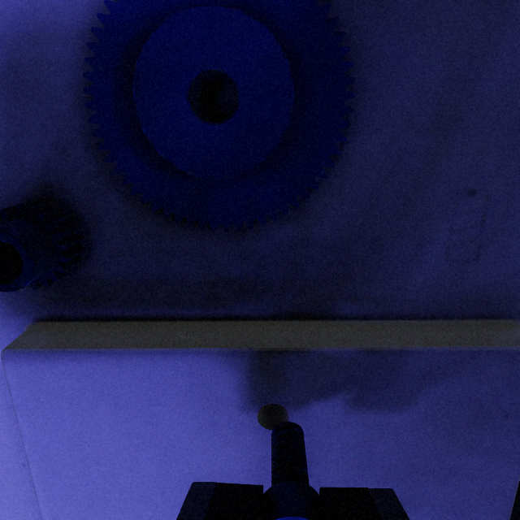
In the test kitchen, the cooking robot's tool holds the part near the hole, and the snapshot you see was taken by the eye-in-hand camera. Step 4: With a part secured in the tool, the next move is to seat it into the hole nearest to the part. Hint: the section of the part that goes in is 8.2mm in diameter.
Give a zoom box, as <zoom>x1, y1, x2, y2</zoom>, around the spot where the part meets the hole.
<zoom>210, 300, 430, 520</zoom>
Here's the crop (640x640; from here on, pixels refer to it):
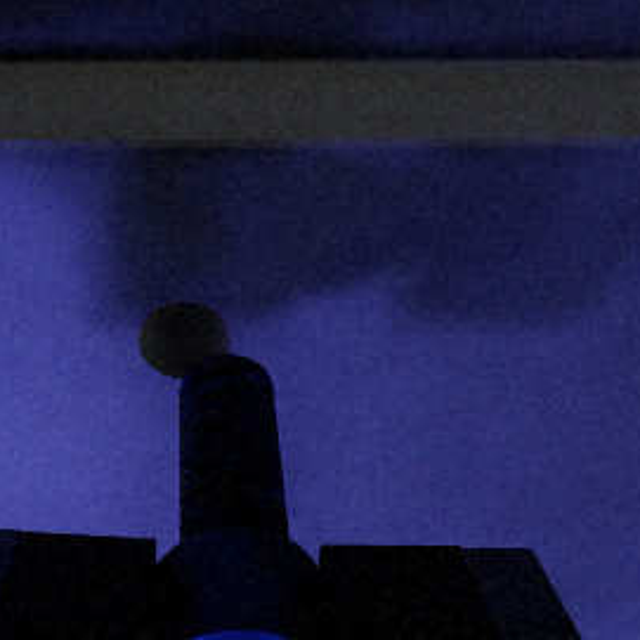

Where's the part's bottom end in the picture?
(226, 387)

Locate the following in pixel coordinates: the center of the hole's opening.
(184, 341)

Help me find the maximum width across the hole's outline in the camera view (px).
91

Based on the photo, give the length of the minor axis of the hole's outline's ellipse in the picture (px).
75

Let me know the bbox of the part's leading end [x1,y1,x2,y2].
[179, 348, 273, 424]

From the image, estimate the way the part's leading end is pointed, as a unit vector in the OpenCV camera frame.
[0.04, -0.31, 0.95]

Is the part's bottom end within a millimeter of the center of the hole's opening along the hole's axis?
No

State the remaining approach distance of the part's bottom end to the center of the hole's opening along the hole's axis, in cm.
1.1 cm

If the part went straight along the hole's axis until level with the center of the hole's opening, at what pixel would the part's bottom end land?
(220, 301)

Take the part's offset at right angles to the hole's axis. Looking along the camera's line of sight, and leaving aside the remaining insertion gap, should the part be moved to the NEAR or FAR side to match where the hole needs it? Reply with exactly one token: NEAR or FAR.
FAR

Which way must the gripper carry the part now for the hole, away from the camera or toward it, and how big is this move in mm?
Away from the camera, 5 mm.

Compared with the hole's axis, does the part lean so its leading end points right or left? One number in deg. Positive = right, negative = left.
1

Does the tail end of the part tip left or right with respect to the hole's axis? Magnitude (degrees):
1° left

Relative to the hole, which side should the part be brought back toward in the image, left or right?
Left

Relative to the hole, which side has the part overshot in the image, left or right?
Right
